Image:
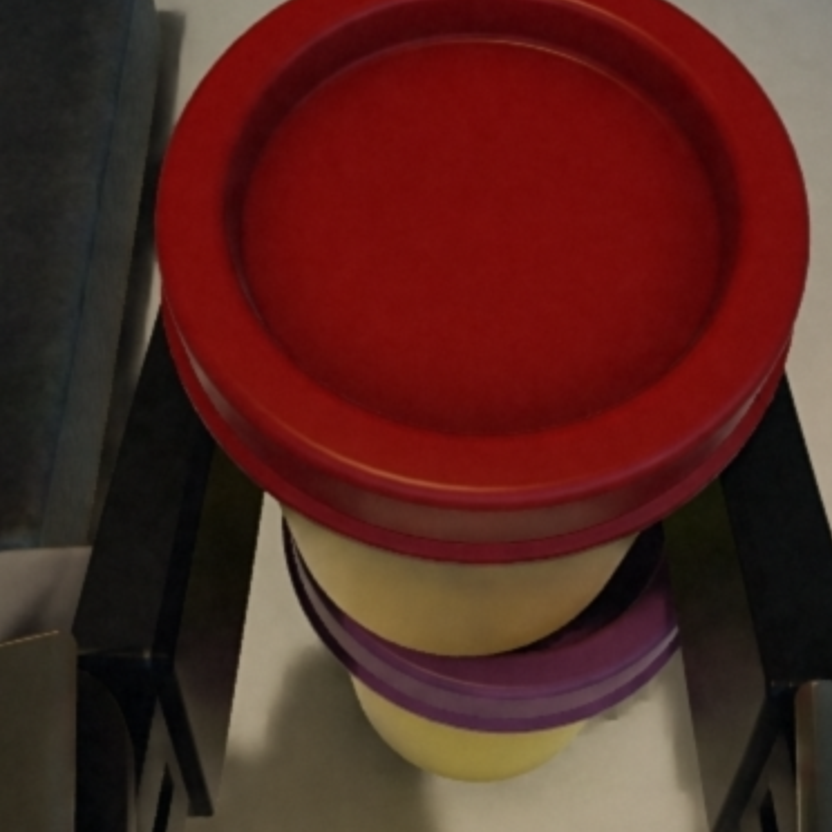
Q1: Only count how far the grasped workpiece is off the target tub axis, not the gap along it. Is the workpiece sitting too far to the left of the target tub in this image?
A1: Yes
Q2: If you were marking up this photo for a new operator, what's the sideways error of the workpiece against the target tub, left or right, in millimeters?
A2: Left, 4.4 mm
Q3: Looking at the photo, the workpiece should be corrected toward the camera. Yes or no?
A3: No
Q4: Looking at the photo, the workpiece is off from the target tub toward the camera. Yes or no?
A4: Yes
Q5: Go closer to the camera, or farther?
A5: Farther.
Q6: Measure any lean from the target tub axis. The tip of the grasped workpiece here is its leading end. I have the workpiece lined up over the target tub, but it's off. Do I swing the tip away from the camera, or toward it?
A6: Toward the camera.
